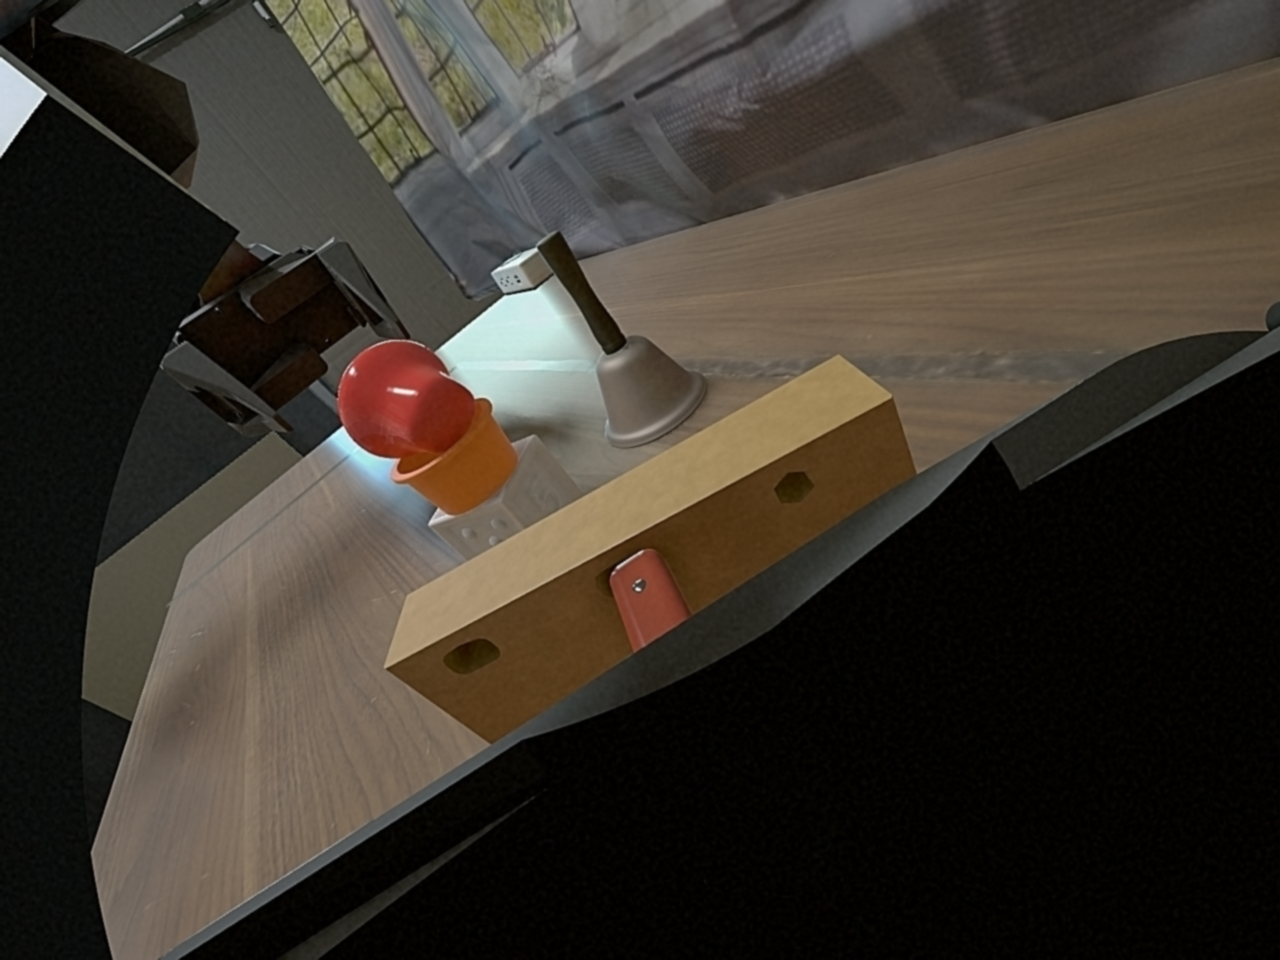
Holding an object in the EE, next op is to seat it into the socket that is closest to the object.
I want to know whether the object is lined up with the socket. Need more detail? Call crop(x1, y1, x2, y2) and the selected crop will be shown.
crop(550, 490, 740, 680)
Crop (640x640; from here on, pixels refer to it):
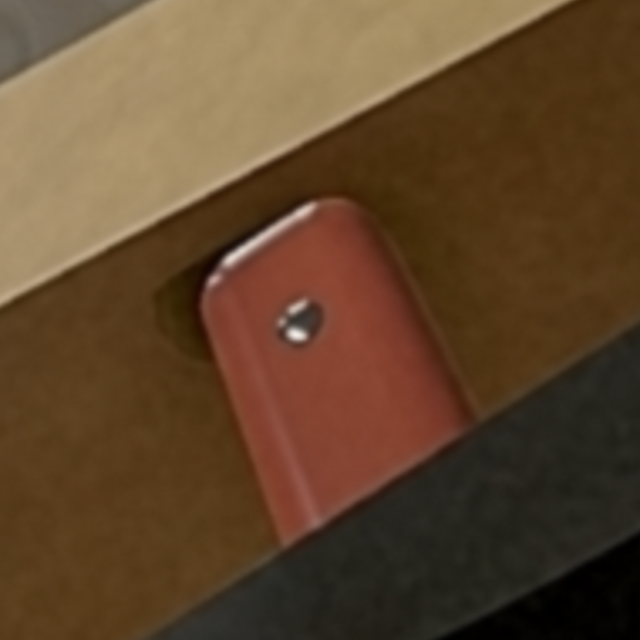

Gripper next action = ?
Tilt the object's tail end 8° left, pivoting on its leading end. Shift the object 4.0 mm left and 7.2 mm farther from the camera. Then guide it straight in.
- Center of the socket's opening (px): (248, 292)
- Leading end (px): (287, 251)
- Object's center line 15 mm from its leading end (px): (338, 371)
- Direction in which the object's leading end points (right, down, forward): [-0.28, -0.50, 0.82]
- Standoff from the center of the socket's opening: 3.7 mm
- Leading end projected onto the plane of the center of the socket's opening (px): (281, 224)
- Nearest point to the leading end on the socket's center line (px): (253, 320)
